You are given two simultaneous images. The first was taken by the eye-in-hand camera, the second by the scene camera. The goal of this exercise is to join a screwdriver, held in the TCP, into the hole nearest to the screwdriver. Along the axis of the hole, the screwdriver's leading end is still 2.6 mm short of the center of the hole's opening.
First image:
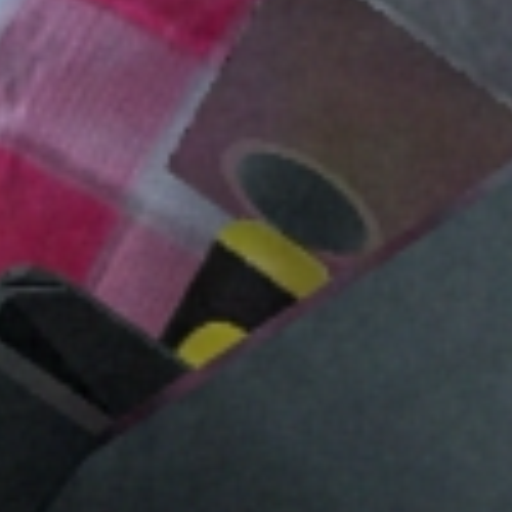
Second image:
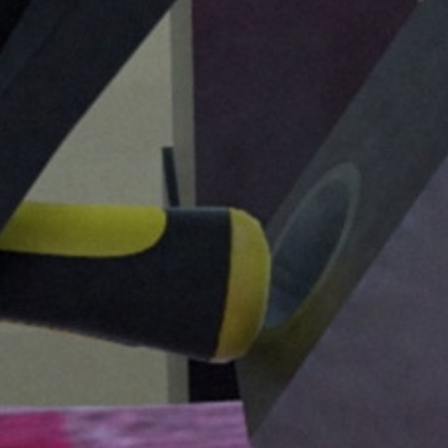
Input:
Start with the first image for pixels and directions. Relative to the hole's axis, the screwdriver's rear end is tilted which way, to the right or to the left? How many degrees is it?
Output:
2 deg left

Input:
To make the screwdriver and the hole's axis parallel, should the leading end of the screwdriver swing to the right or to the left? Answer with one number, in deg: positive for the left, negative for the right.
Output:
+2

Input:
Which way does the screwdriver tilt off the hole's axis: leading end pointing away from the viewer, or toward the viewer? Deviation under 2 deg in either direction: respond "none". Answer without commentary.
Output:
toward

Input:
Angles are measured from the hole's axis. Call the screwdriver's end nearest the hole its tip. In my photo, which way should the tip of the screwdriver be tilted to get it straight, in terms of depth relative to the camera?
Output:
Away from the camera

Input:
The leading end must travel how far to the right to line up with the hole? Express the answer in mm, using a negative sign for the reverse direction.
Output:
-2.3

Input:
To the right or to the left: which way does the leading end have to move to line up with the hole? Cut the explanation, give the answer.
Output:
left

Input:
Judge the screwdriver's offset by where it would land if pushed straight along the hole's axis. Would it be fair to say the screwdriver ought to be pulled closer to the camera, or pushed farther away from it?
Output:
pulled
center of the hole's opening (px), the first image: [300, 204]
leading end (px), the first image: [294, 245]
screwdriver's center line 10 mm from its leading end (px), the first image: [250, 305]
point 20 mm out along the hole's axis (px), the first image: [219, 323]
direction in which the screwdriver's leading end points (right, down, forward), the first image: [0.58, -0.80, -0.16]
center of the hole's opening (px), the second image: [304, 252]
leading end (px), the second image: [262, 290]
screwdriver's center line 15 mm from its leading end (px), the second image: [137, 275]
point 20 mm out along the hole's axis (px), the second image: [162, 175]
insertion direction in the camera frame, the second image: [0.84, 0.45, 0.30]
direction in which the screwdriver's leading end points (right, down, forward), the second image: [0.98, 0.11, 0.15]
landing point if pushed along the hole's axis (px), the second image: [280, 300]
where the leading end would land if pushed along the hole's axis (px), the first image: [304, 230]

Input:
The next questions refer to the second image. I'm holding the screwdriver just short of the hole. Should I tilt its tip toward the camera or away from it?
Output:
Away from the camera.

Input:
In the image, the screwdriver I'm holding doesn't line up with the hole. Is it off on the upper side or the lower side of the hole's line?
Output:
lower

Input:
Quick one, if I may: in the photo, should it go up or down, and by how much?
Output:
Up, 6.3 mm
